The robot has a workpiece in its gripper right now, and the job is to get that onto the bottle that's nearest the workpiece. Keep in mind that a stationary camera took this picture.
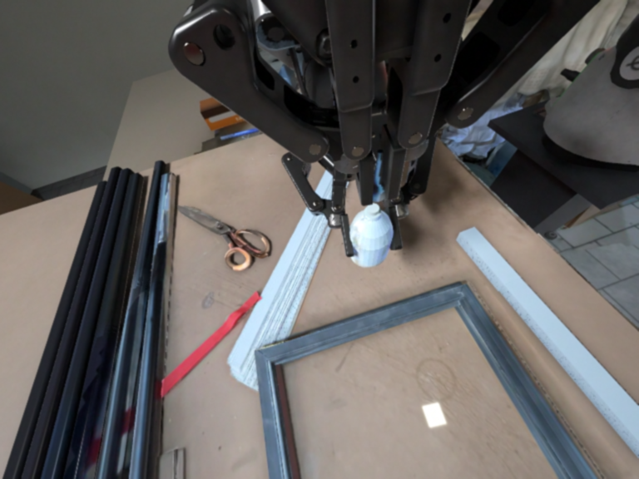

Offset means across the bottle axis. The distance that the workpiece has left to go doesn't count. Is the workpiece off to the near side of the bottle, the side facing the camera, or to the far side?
near
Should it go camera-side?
No.
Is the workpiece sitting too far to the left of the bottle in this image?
No
